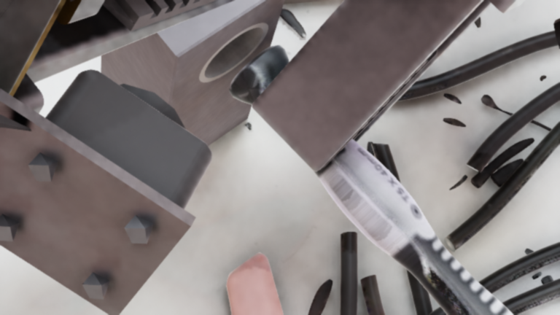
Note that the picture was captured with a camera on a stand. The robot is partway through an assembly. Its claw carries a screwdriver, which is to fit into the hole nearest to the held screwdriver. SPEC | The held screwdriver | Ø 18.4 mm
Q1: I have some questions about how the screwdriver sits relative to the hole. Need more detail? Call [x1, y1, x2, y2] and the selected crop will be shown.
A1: [130, 0, 440, 310]
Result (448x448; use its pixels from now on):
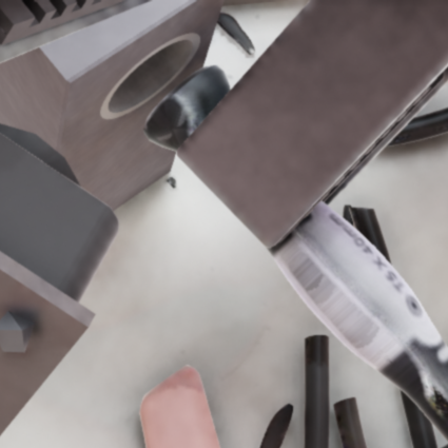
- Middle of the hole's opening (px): (150, 76)
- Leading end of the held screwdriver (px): (175, 94)
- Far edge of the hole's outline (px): (160, 88)
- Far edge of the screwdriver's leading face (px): (180, 100)
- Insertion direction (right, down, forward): [-0.62, -0.76, 0.20]
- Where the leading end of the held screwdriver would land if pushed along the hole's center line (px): (159, 74)

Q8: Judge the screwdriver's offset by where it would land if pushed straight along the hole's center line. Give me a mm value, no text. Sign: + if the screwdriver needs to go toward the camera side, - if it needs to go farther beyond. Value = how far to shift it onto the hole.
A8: 2.8

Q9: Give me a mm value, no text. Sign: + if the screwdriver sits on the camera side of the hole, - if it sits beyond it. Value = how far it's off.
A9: -2.8

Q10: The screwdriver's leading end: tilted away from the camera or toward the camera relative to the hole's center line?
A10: Toward
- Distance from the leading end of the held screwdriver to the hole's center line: 3.2 mm
